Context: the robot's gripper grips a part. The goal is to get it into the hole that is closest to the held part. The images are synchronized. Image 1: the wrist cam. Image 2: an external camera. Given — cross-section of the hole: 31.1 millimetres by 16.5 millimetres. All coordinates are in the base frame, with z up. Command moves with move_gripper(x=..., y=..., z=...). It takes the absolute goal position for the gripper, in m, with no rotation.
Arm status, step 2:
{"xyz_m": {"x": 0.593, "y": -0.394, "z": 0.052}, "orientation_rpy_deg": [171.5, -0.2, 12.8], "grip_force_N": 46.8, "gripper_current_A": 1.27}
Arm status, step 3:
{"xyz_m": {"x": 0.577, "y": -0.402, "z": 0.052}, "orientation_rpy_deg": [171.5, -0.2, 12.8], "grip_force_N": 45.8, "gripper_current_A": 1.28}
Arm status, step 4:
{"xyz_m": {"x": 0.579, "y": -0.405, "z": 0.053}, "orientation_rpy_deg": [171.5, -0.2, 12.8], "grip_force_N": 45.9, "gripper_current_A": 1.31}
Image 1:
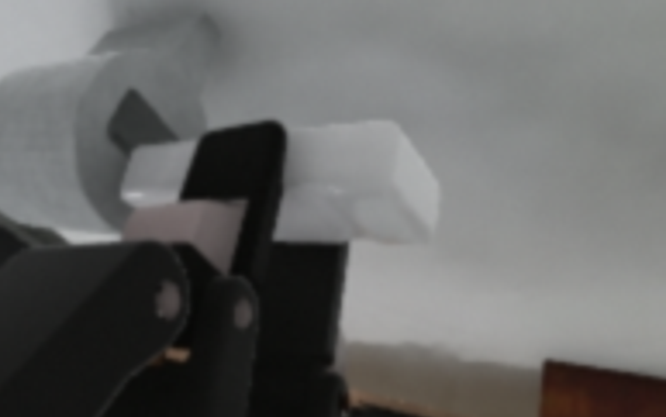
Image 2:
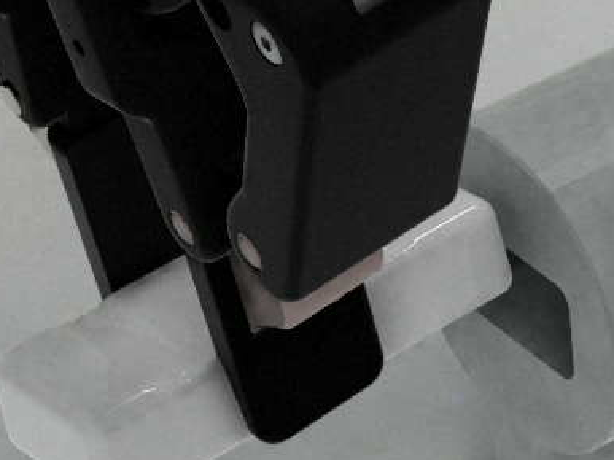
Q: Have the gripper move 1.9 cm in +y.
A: move_gripper(x=0.579, y=-0.386, z=0.053)
